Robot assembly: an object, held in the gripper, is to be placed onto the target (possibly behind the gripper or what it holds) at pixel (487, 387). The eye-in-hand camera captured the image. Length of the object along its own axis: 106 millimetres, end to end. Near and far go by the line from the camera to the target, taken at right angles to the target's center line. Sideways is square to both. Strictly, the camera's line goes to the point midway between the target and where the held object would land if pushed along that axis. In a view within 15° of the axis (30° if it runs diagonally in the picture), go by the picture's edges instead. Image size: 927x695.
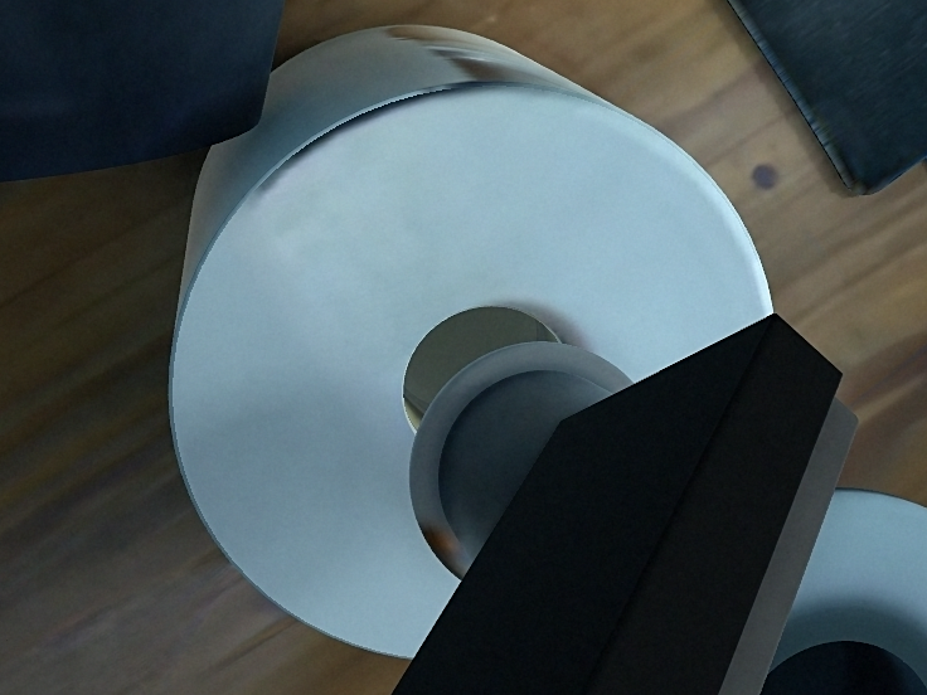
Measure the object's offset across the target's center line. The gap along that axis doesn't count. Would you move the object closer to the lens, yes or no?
Yes
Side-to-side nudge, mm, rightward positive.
-2 mm
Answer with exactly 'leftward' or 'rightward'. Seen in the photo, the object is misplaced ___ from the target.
rightward
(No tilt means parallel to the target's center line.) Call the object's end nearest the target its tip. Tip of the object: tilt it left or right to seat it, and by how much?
Right by 6.1°
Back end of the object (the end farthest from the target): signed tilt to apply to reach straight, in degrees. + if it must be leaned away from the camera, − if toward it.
11.0°
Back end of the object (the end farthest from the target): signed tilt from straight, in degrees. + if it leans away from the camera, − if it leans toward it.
-11.0°
